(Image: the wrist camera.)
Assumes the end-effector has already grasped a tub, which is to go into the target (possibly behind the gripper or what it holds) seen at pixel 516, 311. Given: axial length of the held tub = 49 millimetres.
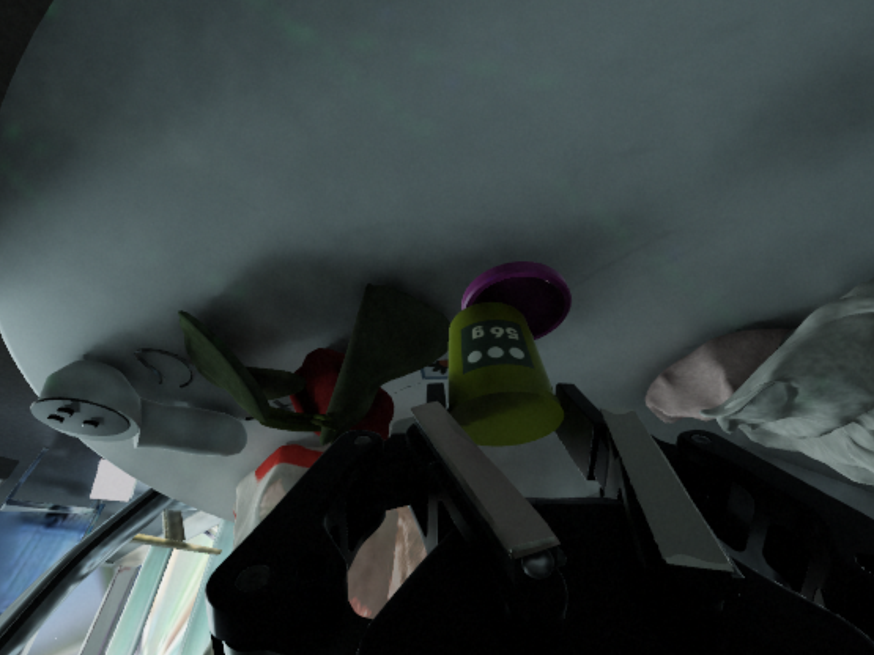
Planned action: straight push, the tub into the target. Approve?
Not yet. Move the tub 14.7 mm to the right and 7.0 mm nearer to the camera. Then guide it straight in.
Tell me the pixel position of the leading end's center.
(487, 327)
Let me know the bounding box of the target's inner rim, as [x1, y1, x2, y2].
[471, 277, 563, 340]
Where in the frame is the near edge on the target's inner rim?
(512, 278)
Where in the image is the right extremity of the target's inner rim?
(564, 303)
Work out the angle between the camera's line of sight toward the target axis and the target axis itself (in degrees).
48°
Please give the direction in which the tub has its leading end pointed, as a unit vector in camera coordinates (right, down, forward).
[0.00, -0.75, 0.66]
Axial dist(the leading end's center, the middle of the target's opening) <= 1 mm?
yes
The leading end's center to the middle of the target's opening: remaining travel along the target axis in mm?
0.6 mm
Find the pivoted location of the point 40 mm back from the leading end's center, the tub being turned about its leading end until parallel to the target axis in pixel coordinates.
(497, 400)
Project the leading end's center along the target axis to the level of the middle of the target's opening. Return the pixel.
(487, 326)
